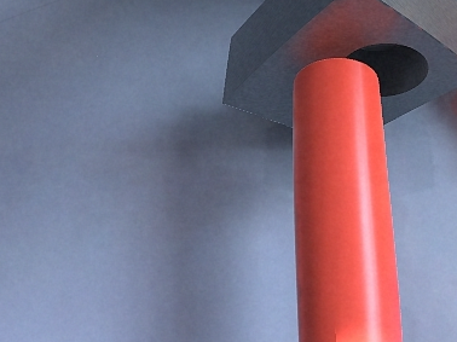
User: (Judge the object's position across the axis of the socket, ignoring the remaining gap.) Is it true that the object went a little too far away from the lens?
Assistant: No
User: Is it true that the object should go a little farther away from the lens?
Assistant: Yes
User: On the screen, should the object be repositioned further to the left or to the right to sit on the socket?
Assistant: It should be repositioned further to the right.
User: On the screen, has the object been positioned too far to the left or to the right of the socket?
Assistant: It has been positioned too far to the left.
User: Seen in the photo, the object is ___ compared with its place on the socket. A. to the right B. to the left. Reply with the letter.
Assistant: B
